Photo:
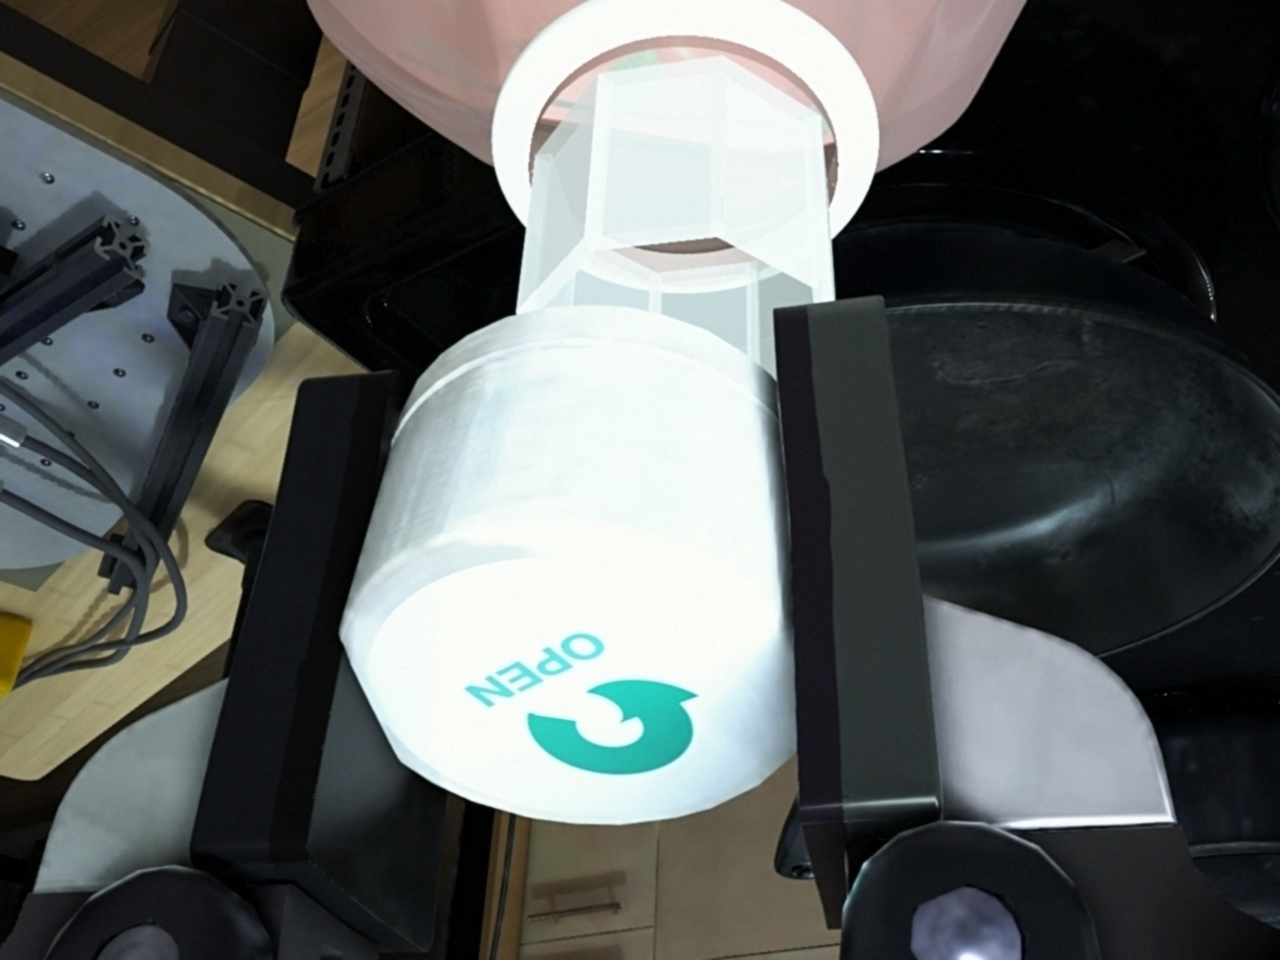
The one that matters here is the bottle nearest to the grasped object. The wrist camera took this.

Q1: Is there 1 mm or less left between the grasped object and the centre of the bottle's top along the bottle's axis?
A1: no
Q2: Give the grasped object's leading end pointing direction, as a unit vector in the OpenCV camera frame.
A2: [0.05, -0.67, 0.74]
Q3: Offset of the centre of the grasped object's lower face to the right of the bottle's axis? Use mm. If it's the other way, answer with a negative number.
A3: -5
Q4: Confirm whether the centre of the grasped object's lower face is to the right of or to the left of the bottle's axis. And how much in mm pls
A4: left, 5 mm
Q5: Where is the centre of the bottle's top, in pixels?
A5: (680, 339)
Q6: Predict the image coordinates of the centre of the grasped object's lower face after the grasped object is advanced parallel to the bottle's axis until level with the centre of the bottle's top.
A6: (612, 374)
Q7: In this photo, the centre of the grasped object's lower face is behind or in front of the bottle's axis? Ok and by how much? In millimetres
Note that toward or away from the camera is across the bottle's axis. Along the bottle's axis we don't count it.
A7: behind, 5 mm
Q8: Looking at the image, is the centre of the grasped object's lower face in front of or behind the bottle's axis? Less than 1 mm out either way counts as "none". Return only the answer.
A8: behind
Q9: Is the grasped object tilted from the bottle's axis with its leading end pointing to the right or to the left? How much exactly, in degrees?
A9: right, 1°
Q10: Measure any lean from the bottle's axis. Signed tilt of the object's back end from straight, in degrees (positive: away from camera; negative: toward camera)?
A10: -14°
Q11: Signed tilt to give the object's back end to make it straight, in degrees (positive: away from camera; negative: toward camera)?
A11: +14°
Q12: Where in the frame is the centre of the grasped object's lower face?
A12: (605, 472)
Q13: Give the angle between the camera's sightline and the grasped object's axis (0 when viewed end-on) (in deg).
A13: 42°
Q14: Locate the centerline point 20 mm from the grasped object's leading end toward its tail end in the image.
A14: (583, 680)
